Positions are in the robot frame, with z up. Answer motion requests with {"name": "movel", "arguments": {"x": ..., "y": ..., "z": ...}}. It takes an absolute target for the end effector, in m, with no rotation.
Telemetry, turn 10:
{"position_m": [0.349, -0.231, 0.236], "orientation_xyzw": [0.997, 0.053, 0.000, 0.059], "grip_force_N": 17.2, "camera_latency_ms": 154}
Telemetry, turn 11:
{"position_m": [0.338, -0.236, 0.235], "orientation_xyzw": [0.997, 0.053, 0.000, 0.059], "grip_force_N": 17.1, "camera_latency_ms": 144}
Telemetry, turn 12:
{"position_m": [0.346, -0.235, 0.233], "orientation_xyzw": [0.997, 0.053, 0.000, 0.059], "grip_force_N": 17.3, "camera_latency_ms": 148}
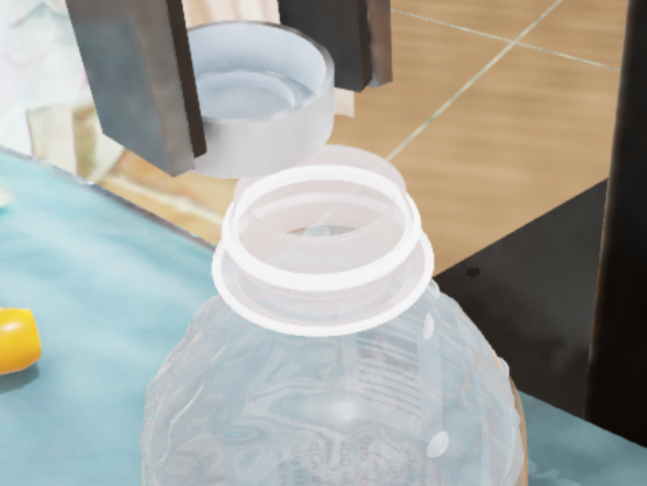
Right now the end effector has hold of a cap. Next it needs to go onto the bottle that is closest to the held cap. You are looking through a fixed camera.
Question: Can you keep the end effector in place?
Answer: {"name": "movel", "arguments": {"x": 0.346, "y": -0.235, "z": 0.233}}

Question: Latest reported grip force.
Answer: 17.3 N

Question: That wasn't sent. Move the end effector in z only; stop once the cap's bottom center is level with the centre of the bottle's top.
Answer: {"name": "movel", "arguments": {"x": 0.346, "y": -0.235, "z": 0.228}}

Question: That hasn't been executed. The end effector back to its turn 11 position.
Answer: {"name": "movel", "arguments": {"x": 0.338, "y": -0.236, "z": 0.235}}
